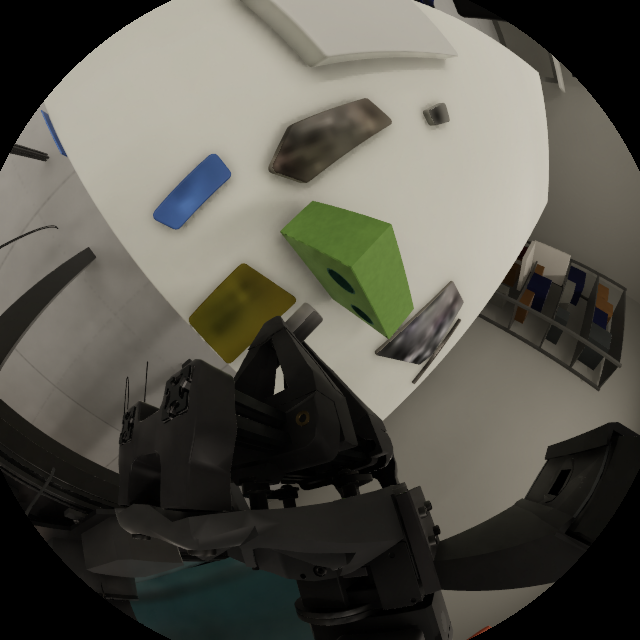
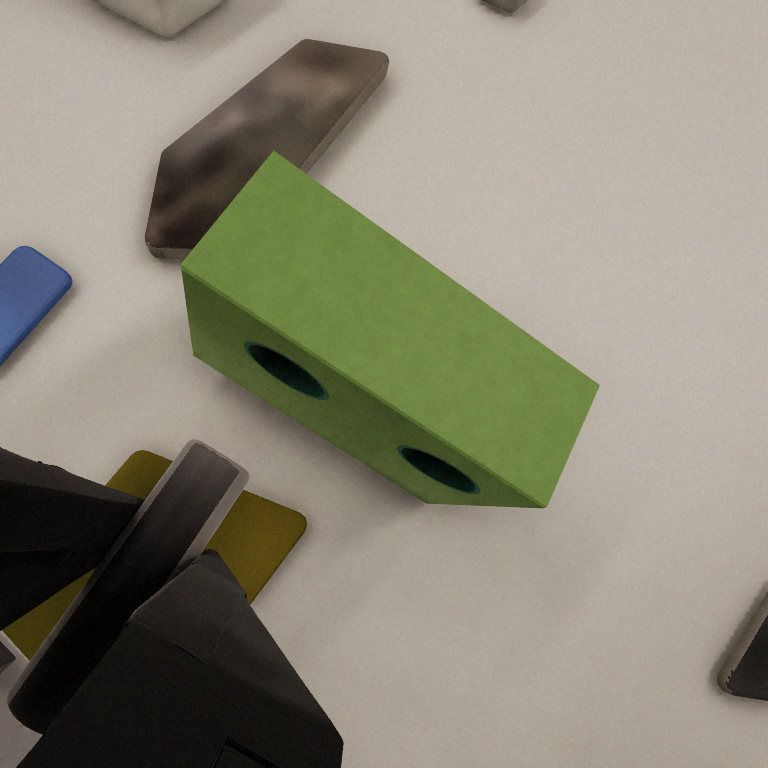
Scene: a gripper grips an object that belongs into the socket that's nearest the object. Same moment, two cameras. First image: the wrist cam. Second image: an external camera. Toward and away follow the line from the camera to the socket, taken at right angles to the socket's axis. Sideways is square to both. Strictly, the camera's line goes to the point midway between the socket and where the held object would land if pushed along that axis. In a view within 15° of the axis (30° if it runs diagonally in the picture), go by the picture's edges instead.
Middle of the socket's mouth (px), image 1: (340, 281)
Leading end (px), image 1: (314, 310)
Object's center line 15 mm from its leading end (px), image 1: (297, 327)
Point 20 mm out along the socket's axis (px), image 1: (319, 304)
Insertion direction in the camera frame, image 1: [0.67, -0.74, 0.05]
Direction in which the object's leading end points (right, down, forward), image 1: [0.69, -0.72, 0.04]
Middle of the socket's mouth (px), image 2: (286, 372)
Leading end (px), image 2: (222, 455)
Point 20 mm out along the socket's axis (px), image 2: (239, 441)
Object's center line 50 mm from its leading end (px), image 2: (74, 670)
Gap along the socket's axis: 24.6 mm
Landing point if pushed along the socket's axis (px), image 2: (282, 367)
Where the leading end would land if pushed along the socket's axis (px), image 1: (341, 281)
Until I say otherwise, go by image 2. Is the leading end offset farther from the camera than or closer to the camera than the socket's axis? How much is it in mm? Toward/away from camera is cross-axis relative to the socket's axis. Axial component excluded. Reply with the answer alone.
Closer, 1.5 mm
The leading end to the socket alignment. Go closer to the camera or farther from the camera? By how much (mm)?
Farther, 1.5 mm
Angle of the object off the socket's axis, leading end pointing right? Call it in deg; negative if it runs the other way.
0.4
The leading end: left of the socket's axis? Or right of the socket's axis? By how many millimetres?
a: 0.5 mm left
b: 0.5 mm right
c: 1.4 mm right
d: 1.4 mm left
d
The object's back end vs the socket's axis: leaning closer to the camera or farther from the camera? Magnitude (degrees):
Farther, 2.0°
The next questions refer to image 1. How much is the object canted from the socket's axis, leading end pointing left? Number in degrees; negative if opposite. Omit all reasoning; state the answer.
-1.8
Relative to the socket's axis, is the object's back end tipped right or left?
Left
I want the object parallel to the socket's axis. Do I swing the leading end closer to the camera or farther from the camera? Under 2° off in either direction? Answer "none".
none
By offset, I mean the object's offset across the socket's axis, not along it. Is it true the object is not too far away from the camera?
Yes
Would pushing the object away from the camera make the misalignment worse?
No
